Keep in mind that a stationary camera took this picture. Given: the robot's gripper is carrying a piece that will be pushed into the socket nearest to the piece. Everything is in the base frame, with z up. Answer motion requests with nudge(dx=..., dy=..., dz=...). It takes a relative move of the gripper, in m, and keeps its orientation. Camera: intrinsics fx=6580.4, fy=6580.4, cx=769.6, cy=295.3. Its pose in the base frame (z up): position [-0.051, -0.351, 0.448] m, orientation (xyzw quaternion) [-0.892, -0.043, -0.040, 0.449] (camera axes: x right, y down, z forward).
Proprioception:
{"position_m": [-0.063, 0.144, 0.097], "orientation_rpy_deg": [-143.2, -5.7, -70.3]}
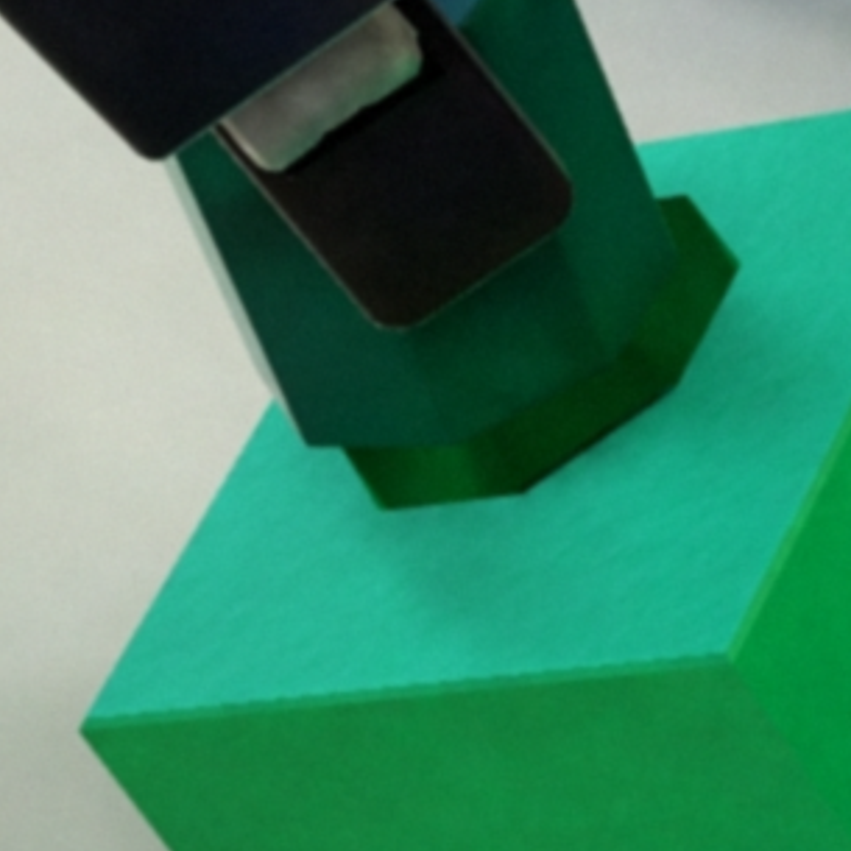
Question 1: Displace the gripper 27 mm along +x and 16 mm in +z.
nudge(dx=0.027, dy=0.000, dz=0.016)
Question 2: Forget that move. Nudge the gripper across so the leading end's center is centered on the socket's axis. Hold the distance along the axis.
nudge(dx=0.003, dy=0.000, dz=0.002)
